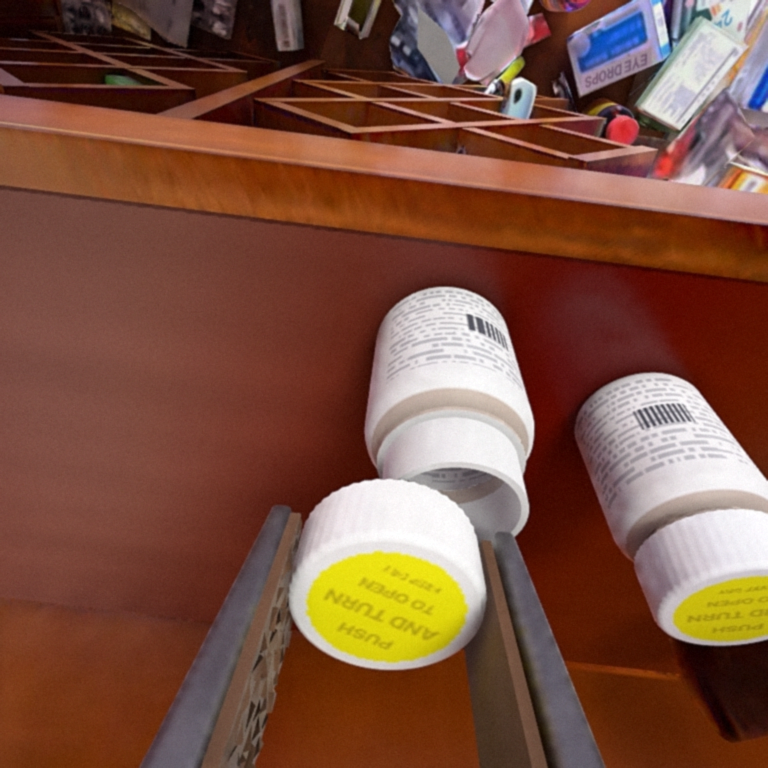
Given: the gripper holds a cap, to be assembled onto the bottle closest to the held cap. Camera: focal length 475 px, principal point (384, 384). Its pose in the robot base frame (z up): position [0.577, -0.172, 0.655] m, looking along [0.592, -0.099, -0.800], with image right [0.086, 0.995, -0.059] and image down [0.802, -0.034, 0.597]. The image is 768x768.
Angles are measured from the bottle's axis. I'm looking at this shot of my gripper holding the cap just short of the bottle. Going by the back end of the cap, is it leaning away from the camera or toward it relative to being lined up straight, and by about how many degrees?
Toward the camera, 10°

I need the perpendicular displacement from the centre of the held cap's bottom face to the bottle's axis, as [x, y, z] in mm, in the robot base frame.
[-5.9, 13.9, 0.0]

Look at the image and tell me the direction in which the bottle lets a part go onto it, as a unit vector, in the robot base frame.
[0.00, 0.00, -1.00]

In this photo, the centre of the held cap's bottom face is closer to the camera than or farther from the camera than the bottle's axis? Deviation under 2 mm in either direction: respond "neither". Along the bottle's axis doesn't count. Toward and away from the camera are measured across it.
farther

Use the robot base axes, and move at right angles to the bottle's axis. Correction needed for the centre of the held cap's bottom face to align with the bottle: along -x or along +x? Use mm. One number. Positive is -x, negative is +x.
5.9

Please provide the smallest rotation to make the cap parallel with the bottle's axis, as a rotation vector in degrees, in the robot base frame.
[2, 10, 0]

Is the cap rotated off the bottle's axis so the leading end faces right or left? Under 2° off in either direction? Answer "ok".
ok
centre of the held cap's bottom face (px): (388, 549)
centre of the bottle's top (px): (453, 513)
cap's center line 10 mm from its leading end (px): (387, 588)
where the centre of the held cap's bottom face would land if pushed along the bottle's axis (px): (389, 531)
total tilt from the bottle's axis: 10°
